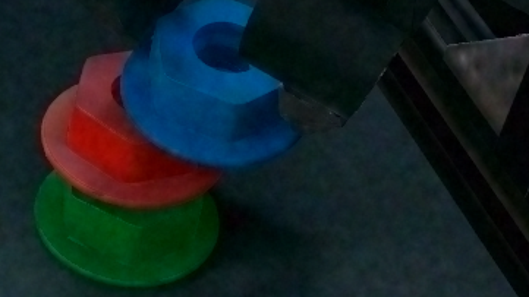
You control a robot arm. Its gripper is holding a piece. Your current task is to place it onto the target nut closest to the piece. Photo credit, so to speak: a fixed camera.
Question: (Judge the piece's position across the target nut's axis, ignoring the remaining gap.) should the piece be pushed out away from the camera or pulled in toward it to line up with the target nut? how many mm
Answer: pushed out away from the camera, 1.6 mm
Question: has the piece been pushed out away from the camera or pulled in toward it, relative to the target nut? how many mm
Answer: pulled in toward the camera, 1.6 mm
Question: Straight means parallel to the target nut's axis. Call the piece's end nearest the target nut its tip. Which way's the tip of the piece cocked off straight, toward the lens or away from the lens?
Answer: Away
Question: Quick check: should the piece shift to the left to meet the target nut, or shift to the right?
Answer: It should shift to the left.
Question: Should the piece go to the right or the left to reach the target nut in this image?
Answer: The left
